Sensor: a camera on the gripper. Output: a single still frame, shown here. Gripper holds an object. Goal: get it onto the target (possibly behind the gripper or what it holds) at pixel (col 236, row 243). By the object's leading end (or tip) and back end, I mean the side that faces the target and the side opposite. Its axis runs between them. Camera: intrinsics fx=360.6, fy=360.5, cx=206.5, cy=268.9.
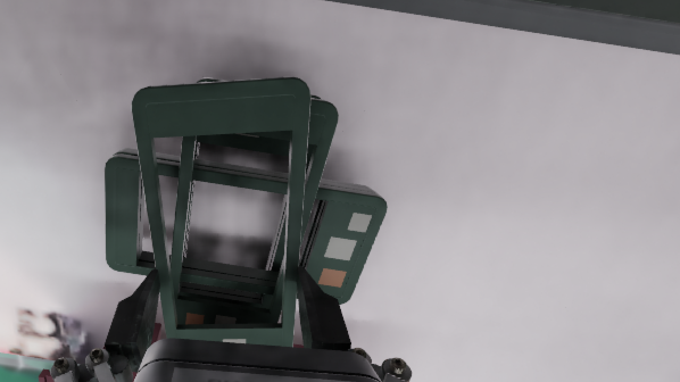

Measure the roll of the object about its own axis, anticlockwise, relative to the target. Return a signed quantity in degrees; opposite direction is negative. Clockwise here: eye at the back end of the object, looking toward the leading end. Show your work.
Across its leading end, its midline runs from (156, 253) to (297, 249)
Matched to the target, that would run from (155, 241) to (295, 261)
So it's rolled about 11° anticlockwise
Answer: 11
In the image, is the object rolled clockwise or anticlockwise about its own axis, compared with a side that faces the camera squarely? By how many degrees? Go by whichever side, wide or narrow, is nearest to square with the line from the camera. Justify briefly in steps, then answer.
Across its leading end, its midline runs from (156, 253) to (297, 249)
Square to the camera, that would run from (155, 250) to (297, 253)
So it's rolled about 3° anticlockwise
Answer: 3° anticlockwise
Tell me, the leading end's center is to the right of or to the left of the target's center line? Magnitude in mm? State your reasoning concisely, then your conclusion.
Leading end at (225, 251), target at (236, 243)
Gap along the axis ≈ 21.4 mm
Pushed straight on, it lands at (227, 235)
Its miss has a component of 9.5 px to the left
Scale that way ≈ 1.67 px/mm
Offset = 9.5 / 1.67 = 5.7 mm
Answer: 5.7 mm left
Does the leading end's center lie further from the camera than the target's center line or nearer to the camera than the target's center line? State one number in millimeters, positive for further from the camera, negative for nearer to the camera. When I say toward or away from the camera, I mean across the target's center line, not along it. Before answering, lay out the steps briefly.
Leading end at (225, 251), target at (236, 243)
Gap along the axis ≈ 21.4 mm
Pushed straight on, it lands at (227, 235)
Its miss has a component of 7.5 px nearer to the camera
Scale that way ≈ 1.51 px/mm
Offset = 7.5 / 1.51 = 5.0 mm
Answer: -5.0
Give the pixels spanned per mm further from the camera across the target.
1.5
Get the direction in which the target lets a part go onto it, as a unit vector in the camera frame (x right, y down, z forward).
[0.08, -0.50, 0.86]
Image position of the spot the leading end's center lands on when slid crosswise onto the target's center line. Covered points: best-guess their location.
(236, 260)
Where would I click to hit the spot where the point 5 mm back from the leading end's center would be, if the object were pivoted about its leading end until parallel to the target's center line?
(225, 256)
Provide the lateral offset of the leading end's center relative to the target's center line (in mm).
7.5
